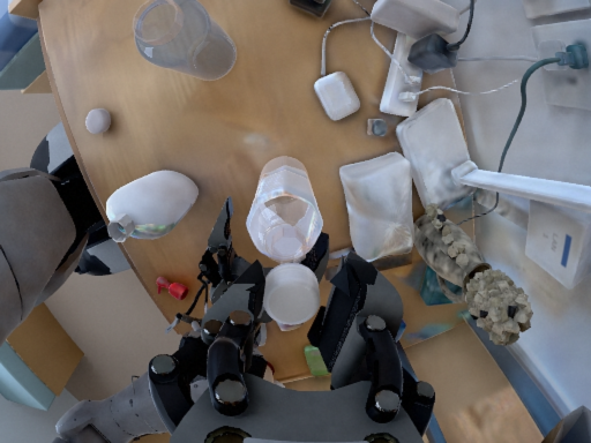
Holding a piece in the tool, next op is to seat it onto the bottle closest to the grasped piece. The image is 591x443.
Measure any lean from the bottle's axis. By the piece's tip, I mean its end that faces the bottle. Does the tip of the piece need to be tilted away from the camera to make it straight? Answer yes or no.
no

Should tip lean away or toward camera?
toward

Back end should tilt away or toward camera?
away

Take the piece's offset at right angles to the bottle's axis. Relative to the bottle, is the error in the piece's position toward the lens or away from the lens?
Away from the lens
